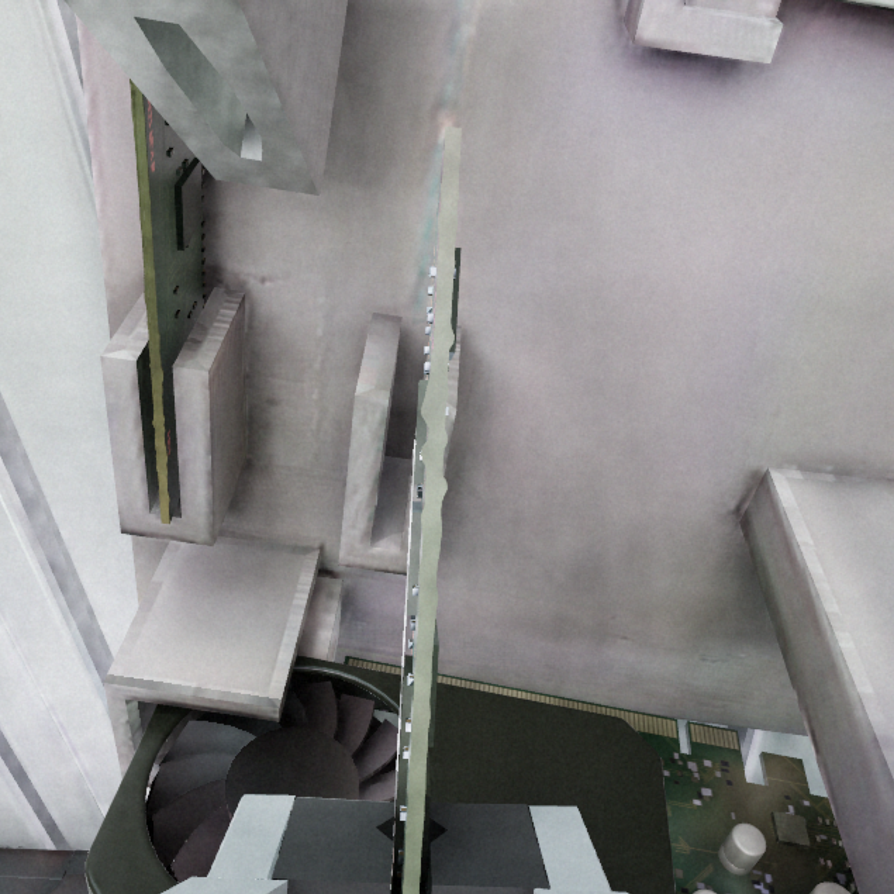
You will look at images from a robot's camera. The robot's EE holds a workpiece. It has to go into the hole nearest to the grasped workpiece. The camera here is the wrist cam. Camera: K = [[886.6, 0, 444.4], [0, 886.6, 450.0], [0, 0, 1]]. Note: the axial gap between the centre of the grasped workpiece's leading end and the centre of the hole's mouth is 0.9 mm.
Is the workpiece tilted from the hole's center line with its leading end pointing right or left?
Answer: Left
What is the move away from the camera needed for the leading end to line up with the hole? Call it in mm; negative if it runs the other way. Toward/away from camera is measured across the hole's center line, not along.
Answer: -6.4
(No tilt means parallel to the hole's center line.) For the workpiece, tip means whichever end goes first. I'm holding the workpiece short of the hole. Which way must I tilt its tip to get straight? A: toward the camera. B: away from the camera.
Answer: A
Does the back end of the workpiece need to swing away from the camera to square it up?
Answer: Yes
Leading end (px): (446, 180)
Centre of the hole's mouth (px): (217, 105)
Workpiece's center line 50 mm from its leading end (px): (417, 705)
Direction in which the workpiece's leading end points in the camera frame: [0.06, -1.00, -0.03]
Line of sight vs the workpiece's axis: 75 degrees
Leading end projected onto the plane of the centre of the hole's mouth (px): (447, 170)
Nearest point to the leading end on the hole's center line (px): (216, 116)
